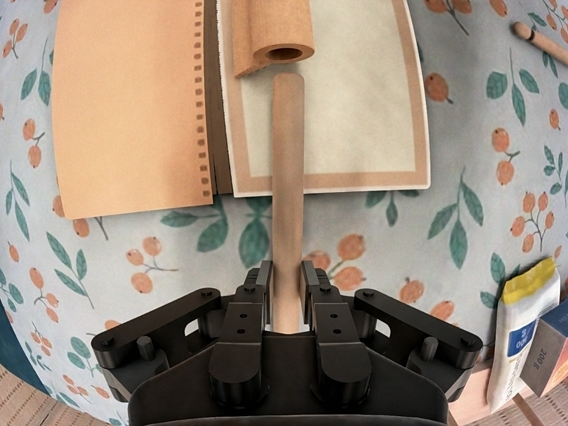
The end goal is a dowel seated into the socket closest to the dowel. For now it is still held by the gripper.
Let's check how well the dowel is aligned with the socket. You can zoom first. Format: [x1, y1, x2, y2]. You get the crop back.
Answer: [160, 0, 360, 200]
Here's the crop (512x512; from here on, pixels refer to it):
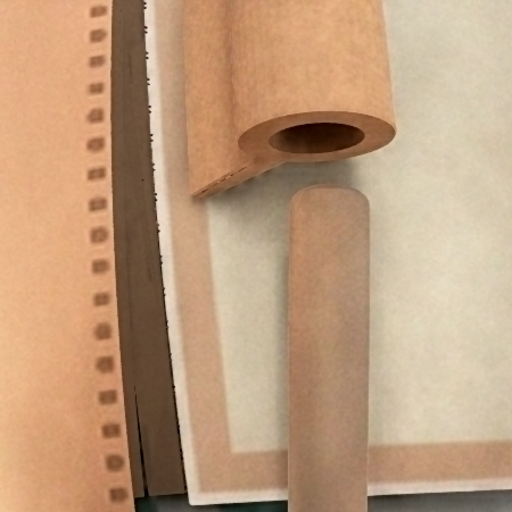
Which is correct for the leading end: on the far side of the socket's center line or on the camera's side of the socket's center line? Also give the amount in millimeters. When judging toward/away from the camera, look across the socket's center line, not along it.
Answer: far side, 9 mm
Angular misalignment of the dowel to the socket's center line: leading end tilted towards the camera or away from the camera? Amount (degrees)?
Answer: away, 1 degree
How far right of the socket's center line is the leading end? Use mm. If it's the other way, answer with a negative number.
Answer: +2
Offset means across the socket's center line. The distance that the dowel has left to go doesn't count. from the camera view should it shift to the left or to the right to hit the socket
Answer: to the left
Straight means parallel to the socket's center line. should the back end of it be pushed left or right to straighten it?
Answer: right
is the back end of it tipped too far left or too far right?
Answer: left
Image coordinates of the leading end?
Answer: (330, 186)
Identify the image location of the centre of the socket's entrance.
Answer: (316, 139)
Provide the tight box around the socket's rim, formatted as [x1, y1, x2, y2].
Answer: [268, 122, 364, 153]
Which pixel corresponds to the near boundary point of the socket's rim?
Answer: (315, 122)
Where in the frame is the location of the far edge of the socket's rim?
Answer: (318, 153)
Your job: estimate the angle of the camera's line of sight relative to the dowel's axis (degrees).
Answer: 73 degrees
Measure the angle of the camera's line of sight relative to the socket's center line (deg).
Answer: 70 degrees
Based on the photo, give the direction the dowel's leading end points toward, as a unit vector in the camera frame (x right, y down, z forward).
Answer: [0.01, -0.97, -0.23]
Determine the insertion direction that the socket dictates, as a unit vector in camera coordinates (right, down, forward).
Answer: [-0.07, -0.97, -0.25]
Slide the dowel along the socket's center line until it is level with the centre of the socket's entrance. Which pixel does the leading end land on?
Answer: (327, 151)
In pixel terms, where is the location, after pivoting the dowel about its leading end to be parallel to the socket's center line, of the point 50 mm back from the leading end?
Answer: (346, 421)
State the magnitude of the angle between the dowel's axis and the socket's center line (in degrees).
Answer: 5 degrees
